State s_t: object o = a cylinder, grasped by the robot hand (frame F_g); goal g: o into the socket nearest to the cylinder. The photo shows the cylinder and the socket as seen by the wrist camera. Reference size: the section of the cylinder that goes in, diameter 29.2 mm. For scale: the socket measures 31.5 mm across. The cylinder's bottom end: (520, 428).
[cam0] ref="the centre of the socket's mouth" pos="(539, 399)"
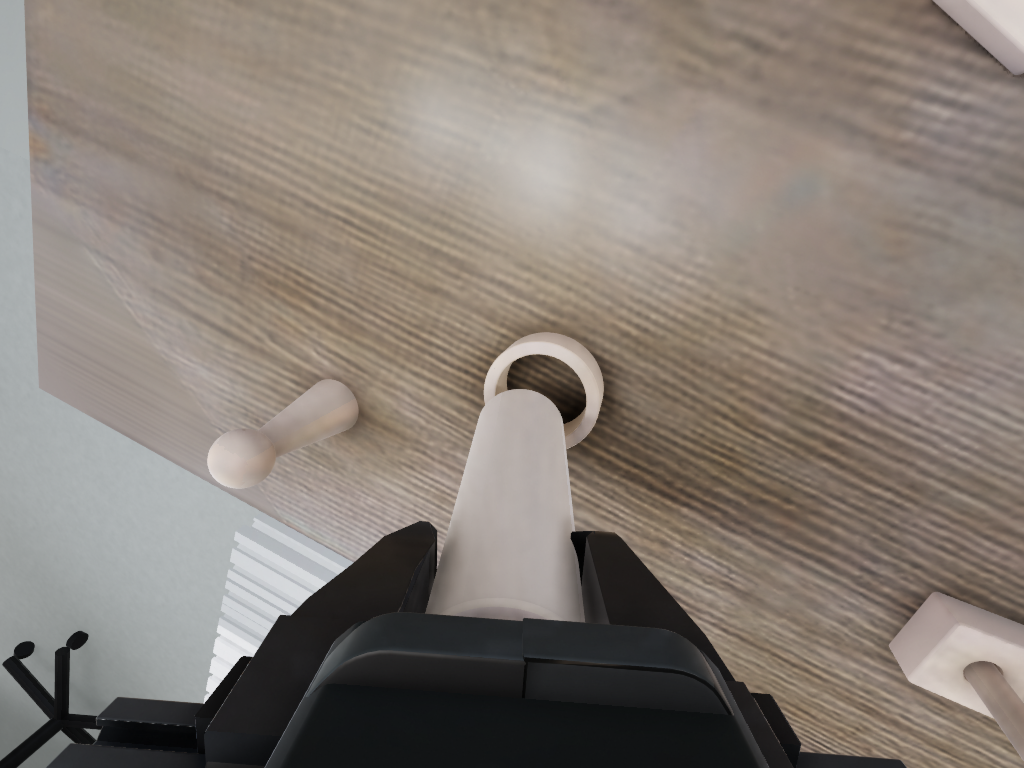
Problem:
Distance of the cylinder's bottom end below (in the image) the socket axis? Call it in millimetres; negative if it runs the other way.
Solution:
9.0
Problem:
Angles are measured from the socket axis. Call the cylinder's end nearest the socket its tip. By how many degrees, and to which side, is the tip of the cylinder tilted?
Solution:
12.2° to the left
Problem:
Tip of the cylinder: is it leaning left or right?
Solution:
Left.
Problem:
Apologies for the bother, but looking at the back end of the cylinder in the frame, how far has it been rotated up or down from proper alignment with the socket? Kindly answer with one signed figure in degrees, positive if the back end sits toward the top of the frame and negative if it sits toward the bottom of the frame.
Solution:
-2.8°
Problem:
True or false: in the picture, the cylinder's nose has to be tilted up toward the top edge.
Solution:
False
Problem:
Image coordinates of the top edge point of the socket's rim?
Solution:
(540, 354)
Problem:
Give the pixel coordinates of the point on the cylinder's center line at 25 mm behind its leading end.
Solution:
(517, 467)
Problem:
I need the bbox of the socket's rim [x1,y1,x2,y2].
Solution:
[495, 355, 586, 441]
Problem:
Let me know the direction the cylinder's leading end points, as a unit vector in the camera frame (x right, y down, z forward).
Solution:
[0.05, -0.36, 0.93]
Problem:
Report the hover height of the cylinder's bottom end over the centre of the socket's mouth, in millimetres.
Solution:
5.3
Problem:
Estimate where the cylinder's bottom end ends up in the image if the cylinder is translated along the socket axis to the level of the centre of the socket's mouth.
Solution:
(524, 422)
